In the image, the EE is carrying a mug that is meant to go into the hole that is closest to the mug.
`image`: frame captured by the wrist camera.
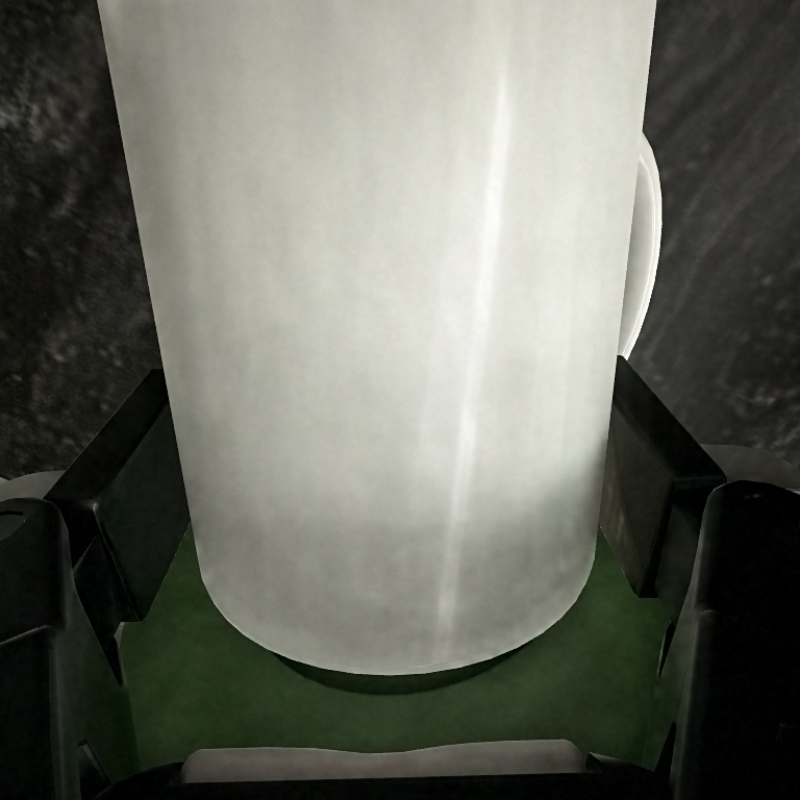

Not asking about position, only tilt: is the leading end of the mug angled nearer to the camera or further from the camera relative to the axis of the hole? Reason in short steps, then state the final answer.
If it were straight, the mug would be seen about 47° from end-on
It's seen about 56° from end-on
Its back end leans 56 - 47 = 9° further from the camera, so its leading end points nearer to the camera
Answer: Nearer
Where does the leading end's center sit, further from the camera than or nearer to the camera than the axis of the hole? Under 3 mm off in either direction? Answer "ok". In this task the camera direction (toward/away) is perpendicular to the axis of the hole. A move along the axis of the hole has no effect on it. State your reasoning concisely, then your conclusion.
Leading end at (397,535), hole at (406,535)
Gap along the axis ≈ 11.7 mm
Pushed straight in, it lands at (408,578)
Its miss has a component of 41.6 px nearer to the camera
Scale that way ≈ 3.57 px/mm
Offset = 41.6 / 3.57 = 11.7 mm
Answer: Nearer
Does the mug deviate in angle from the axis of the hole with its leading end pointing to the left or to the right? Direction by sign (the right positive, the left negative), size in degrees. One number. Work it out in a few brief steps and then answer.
Leading end at (397,535)
50 mm back along its center line: (388,262)
If it were straight, that would be at (332,281)
The difference has a component of 61.0 px to the right
At about 6.68 px/mm, that's 61.0 / 6.68 = 9.1 mm
Its back end leans asin(9.1 / 50) = 10° that way, so its leading end points to the left
Answer: -10
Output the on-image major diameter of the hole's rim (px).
339
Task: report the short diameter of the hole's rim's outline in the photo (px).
247
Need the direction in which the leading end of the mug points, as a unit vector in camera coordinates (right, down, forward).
[0.03, 0.94, 0.34]
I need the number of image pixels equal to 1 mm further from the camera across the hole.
3.3
